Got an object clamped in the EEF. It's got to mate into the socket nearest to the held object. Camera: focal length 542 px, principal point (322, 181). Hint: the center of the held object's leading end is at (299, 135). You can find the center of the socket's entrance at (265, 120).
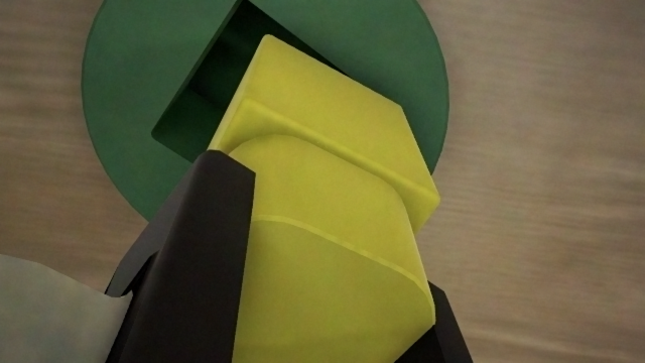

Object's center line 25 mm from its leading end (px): (297, 194)
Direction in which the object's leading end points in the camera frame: [-0.02, -0.46, 0.89]
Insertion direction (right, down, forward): [0.01, -0.46, 0.89]
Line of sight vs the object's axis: 23°
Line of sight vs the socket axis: 22°
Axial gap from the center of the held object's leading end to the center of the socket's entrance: 5.5 mm
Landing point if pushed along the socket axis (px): (301, 125)
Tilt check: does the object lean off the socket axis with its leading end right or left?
Left
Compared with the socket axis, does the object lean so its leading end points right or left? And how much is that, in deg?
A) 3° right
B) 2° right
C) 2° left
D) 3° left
C
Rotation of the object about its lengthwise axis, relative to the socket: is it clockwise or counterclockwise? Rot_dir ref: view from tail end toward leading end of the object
Counterclockwise
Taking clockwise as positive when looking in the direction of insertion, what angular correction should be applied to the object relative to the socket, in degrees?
8°
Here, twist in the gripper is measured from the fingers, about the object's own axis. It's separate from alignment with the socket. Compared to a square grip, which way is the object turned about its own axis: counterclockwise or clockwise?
Counterclockwise
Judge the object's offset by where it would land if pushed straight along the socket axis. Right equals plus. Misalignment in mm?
7.7 mm
